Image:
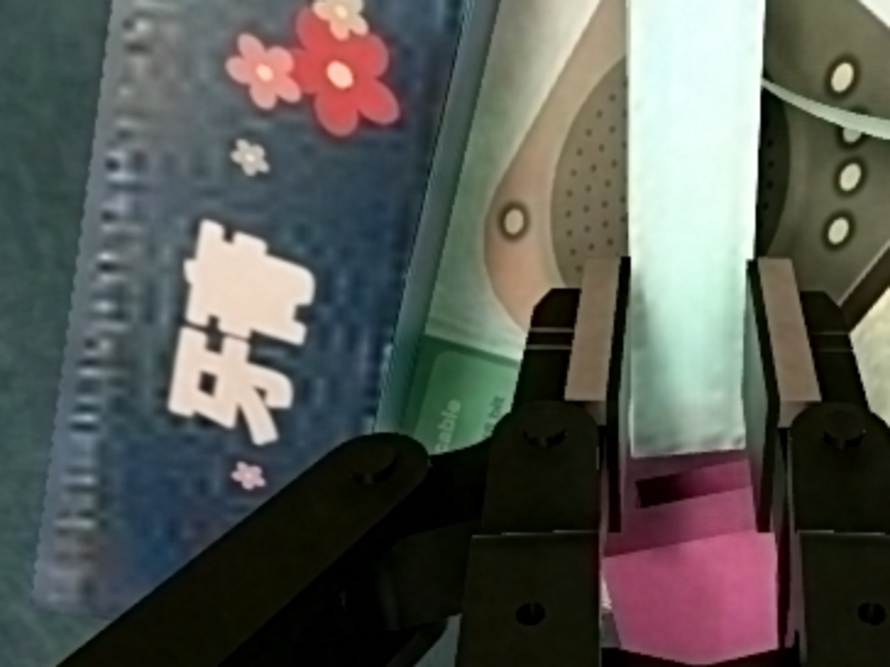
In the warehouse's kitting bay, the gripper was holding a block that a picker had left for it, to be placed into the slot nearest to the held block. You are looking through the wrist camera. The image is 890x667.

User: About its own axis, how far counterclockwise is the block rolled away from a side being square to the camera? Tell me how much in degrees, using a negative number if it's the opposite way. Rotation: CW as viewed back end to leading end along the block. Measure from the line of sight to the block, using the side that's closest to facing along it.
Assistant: 7
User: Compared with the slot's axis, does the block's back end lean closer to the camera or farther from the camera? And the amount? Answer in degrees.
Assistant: closer, 2°
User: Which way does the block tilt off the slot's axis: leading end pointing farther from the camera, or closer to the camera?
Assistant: farther
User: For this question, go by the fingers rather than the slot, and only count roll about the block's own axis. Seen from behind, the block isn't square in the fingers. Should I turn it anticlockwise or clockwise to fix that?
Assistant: clockwise
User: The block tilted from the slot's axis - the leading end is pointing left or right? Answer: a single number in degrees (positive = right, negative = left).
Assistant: -11
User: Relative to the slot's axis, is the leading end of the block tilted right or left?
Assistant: left
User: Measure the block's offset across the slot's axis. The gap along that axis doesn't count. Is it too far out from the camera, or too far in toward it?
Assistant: Too far out from the camera, 2.1 mm.
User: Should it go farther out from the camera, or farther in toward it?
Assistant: Farther in toward the camera, 2.1 mm.
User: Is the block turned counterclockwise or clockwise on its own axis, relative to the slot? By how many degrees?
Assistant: counterclockwise, 5°
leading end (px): (686, 445)
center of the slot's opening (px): (695, 483)
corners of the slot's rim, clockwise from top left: (635, 481), (753, 458), (758, 485), (634, 509)
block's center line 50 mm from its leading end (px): (689, 139)
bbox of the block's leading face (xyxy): [628, 431, 745, 459]
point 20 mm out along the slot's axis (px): (670, 370)
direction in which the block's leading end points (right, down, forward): [-0.02, 0.94, 0.33]
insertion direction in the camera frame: [0.18, 0.93, 0.31]
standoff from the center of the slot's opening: 5.9 mm
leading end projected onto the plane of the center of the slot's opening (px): (693, 477)
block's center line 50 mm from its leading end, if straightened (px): (620, 144)
